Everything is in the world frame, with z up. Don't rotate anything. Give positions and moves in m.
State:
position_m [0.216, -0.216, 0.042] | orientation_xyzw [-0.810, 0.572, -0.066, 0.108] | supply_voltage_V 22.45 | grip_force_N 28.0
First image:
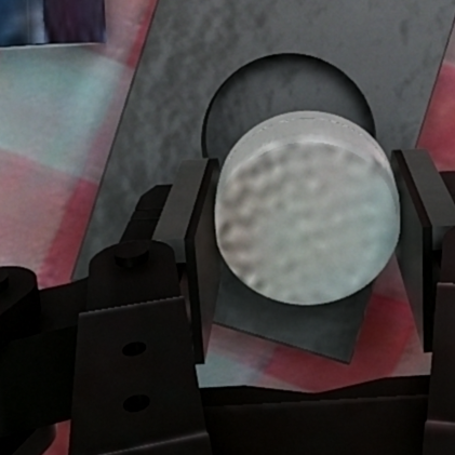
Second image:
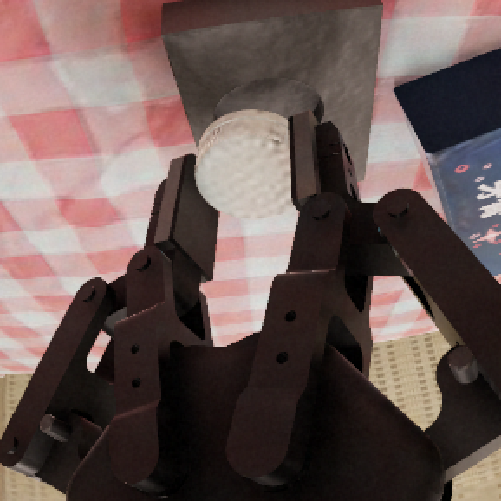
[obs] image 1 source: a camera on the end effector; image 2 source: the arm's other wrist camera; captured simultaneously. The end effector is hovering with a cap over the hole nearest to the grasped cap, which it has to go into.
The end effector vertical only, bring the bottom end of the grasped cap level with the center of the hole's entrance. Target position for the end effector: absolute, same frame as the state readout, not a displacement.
[0.216, -0.216, 0.022]

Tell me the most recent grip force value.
28.0 N

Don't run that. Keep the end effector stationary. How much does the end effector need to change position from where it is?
[0.000, 0.000, 0.000]
